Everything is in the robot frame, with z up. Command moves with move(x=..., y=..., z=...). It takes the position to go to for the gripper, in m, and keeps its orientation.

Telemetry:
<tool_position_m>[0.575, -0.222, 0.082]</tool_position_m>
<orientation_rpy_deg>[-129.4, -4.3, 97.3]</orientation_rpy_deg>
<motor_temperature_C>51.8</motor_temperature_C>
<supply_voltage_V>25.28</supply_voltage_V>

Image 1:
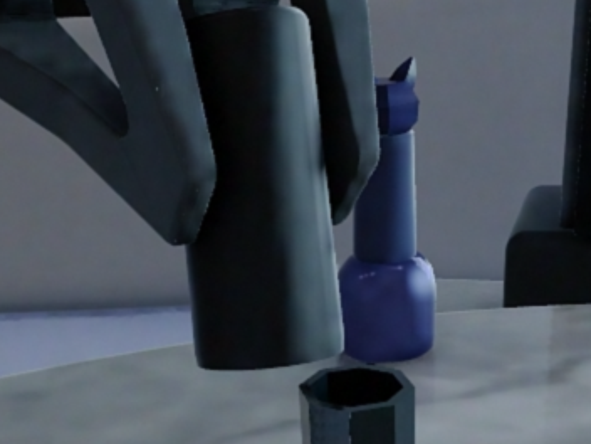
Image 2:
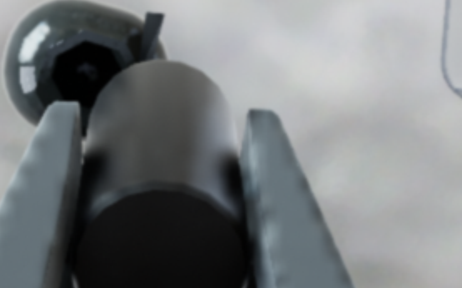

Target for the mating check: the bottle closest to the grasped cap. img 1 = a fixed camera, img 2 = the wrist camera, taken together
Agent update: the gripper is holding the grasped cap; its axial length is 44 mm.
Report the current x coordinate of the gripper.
0.575 m
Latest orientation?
[-129.4, -4.3, 97.3]
